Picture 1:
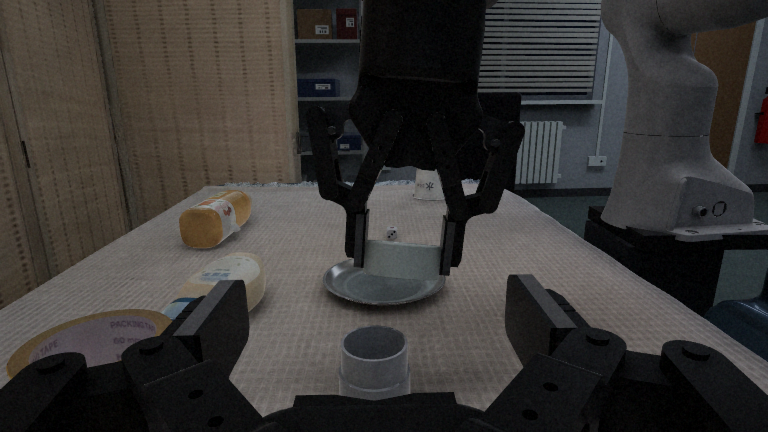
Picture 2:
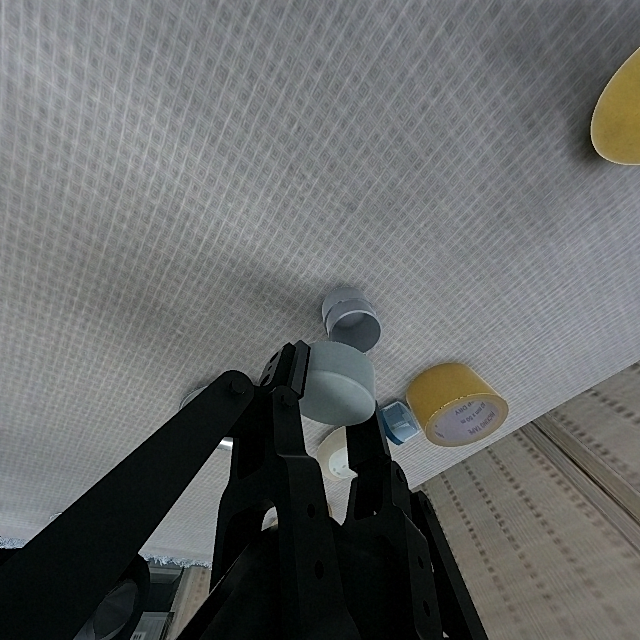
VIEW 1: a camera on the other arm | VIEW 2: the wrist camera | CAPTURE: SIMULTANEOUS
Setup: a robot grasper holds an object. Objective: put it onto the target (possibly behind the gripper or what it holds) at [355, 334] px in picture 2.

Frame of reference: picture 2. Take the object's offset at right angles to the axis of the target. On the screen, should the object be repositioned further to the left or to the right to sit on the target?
It should be repositioned further to the right.
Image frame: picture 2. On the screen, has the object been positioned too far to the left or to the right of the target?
It has been positioned too far to the left.
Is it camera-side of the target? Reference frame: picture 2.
Yes.
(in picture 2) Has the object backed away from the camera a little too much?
No
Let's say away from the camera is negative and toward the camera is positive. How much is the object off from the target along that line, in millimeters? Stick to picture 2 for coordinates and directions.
+7 mm
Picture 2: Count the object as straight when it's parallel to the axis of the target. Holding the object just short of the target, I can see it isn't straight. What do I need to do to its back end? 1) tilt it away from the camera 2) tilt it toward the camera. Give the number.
2
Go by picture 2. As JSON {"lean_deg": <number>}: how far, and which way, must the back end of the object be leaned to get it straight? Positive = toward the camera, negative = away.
{"lean_deg": 5}
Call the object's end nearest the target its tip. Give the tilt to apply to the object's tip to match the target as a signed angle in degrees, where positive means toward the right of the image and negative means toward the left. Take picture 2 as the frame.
-18°
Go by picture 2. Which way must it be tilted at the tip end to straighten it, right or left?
left
